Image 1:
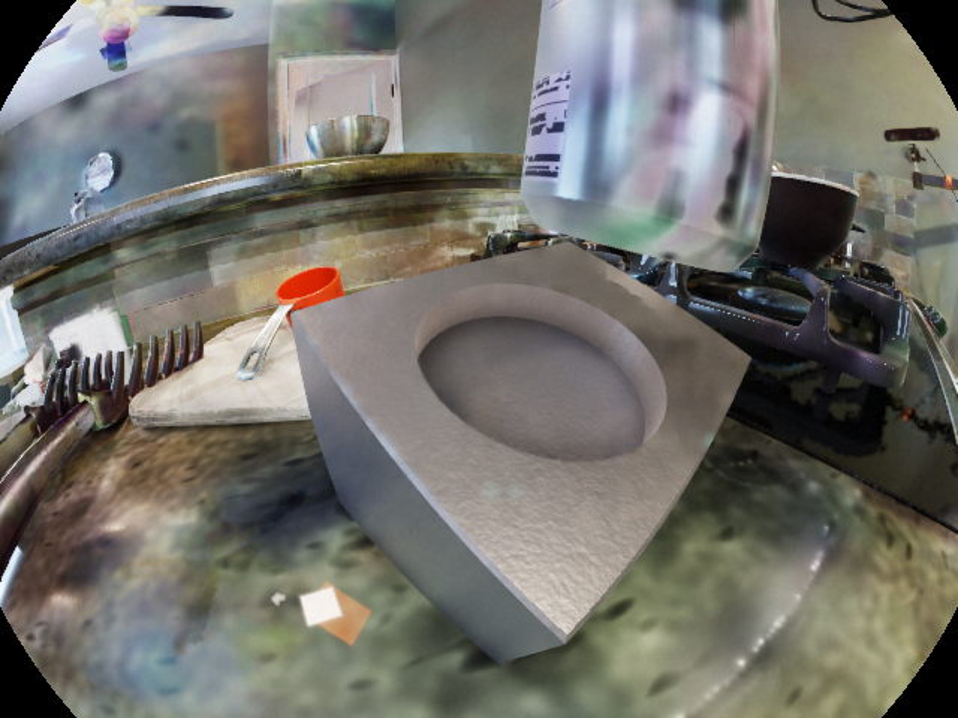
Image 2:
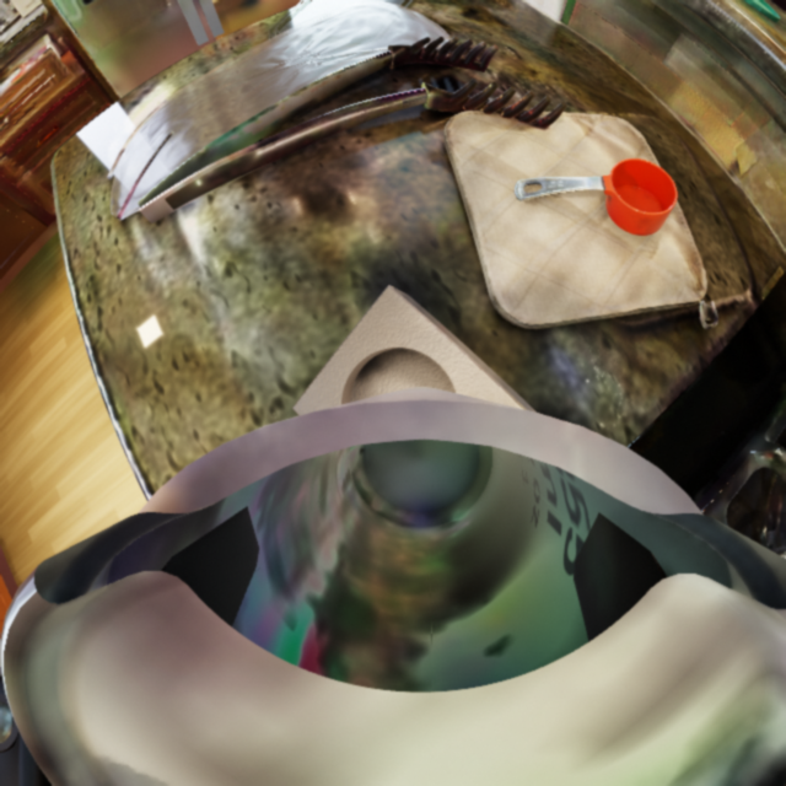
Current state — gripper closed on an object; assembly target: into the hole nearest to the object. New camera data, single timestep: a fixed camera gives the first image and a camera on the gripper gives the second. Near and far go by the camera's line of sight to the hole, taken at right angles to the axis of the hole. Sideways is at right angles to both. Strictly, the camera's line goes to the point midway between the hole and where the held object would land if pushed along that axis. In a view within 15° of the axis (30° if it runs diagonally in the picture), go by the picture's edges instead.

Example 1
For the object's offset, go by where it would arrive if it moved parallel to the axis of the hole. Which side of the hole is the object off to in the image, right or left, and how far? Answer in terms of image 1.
Right, 9.5 mm

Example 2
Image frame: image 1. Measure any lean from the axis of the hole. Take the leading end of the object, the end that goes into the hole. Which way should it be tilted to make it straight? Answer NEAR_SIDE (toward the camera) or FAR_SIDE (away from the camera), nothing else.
FAR_SIDE

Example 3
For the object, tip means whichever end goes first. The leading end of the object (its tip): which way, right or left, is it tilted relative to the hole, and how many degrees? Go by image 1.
Right, 8.7°

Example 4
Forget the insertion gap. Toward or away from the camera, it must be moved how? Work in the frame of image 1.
Toward the camera

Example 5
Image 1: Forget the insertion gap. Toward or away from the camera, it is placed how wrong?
Too far away from the camera
